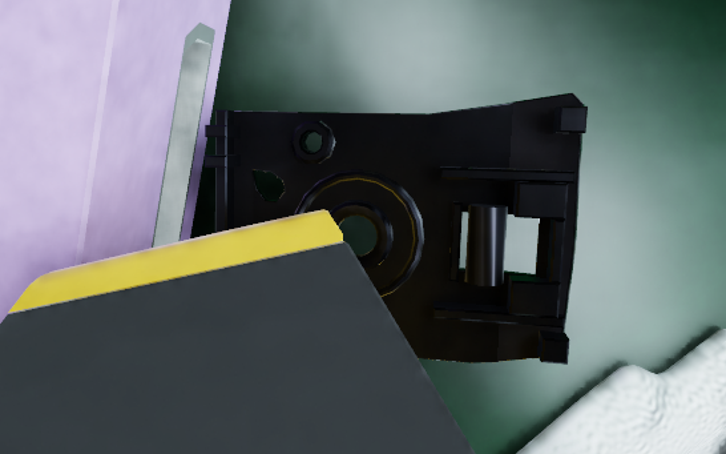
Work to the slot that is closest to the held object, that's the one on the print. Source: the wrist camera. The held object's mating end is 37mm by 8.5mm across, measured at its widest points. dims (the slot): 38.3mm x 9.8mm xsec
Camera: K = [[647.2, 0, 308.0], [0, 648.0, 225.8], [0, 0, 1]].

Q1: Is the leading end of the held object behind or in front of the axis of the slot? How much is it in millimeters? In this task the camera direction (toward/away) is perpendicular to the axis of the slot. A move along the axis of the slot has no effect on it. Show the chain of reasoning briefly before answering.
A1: Leading end at (214, 230), slot at (181, 155)
Gap along the axis ≈ 10.9 mm
Pushed straight in, it lands at (151, 215)
Its miss has a component of 15.7 px toward the viewer
Scale that way ≈ 2.62 px/mm
Offset = 15.7 / 2.62 = 6.0 mm
=> In front, 6.0 mm

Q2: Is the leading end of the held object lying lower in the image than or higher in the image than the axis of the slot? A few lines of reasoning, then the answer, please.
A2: Leading end at (214, 230), slot at (181, 155)
Gap along the axis ≈ 10.9 mm
Pushed straight in, it lands at (151, 215)
Its miss has a component of 64.8 px toward the bottom of the picture
Scale that way ≈ 6.12 px/mm
Offset = 64.8 / 6.12 = 10.6 mm
=> Lower
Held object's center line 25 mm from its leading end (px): (374, 239)
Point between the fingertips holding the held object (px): (282, 235)
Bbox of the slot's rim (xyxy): [152, 40, 210, 264]
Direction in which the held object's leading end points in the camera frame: [-0.98, -0.05, 0.20]
